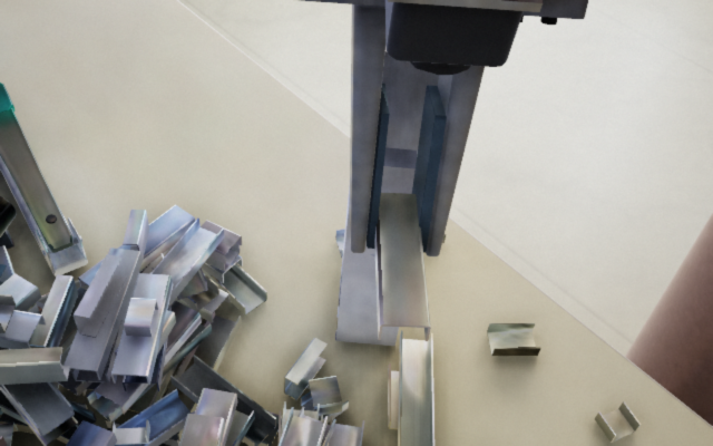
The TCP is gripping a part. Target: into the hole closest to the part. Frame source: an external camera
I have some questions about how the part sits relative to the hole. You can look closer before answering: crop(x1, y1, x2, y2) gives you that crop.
crop(280, 60, 580, 360)
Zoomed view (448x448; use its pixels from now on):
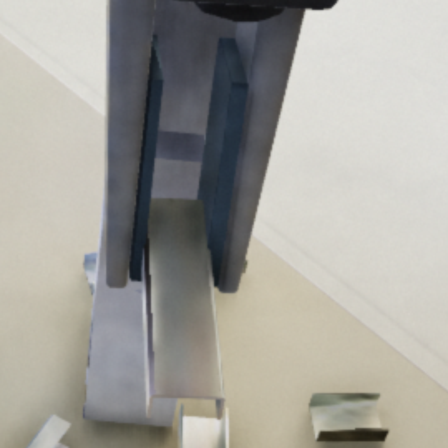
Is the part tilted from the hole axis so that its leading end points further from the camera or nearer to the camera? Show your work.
Leading end at (172, 210)
30 mm back along its center line: (180, 324)
If it were straight, that would be at (169, 329)
The difference has a component of 5.7 px nearer to the camera
At about 3.49 px/mm, that's 5.7 / 3.49 = 1.6 mm
Its tail end leans asin(1.6 / 30) = 3° that way, so its leading end points further from the camera
Answer: further
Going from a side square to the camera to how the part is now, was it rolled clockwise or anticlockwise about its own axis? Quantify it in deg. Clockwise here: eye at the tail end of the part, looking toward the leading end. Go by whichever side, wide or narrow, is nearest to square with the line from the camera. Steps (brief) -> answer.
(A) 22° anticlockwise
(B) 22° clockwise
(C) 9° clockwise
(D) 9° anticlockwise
Across its leading end, its midline runs from (140, 208) to (204, 211)
Square to the camera, that would run from (140, 212) to (204, 207)
So it's rolled about 9° clockwise
Answer: C
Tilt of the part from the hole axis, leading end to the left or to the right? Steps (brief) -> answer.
Leading end at (172, 210)
30 mm back along its center line: (180, 324)
If it were straight, that would be at (169, 329)
The difference has a component of 10.6 px to the right
At about 5.58 px/mm, that's 10.6 / 5.58 = 1.9 mm
Its tail end leans asin(1.9 / 30) = 4° that way, so its leading end points to the left
Answer: left
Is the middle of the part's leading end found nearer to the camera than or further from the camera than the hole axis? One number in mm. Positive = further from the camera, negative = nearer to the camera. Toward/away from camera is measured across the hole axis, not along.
-3.8
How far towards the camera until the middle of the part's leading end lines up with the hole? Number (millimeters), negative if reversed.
-3.8
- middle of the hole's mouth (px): (173, 146)
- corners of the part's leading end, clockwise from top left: (142, 197), (206, 199), (202, 222), (139, 220)
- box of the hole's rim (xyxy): [138, 128, 209, 162]
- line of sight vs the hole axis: 43°
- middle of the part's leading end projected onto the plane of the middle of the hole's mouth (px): (174, 132)
